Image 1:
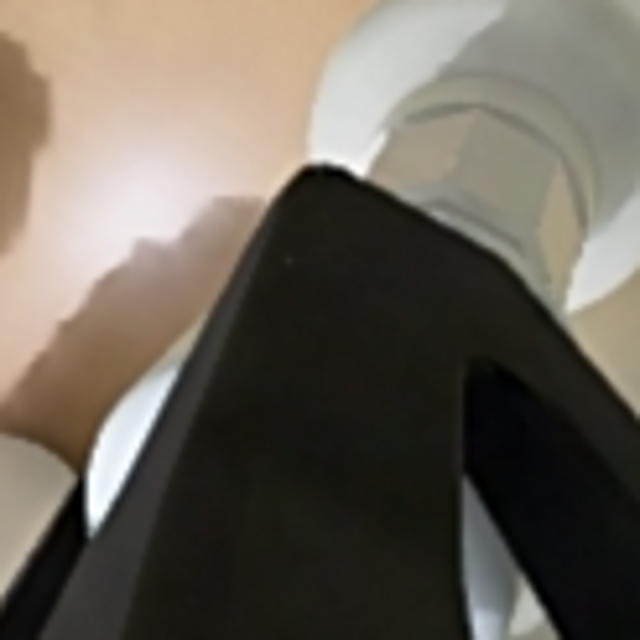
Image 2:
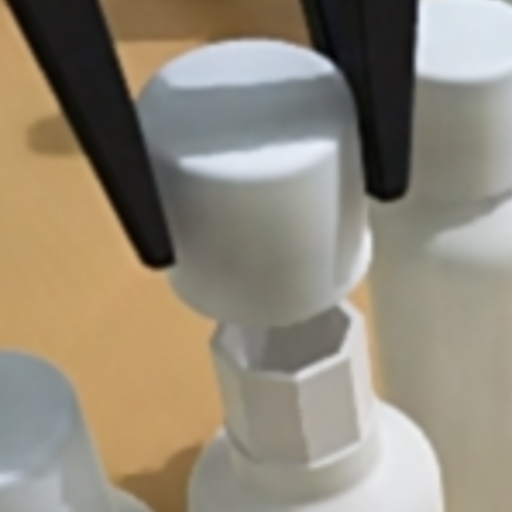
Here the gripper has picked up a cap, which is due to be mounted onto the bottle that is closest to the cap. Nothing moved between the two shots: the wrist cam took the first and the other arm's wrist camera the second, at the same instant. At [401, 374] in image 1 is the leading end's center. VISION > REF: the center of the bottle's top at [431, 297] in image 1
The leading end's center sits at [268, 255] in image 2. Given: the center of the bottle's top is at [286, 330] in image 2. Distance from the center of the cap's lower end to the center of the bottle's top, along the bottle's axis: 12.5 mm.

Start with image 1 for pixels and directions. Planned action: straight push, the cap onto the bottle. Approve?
Not yet. Swing the cap's rear end 5 deg right and 3 deg farther from the camera, pivoting on its leading end. Then push it straight on.
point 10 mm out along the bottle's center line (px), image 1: [404, 362]
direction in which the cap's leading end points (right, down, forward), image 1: [0.33, -0.45, 0.83]
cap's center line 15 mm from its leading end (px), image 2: [251, 158]
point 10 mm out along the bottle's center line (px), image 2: [275, 269]
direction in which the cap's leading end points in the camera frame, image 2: [-0.01, 0.62, 0.79]
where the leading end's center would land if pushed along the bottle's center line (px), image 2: [282, 332]
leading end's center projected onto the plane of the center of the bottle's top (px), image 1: [435, 291]
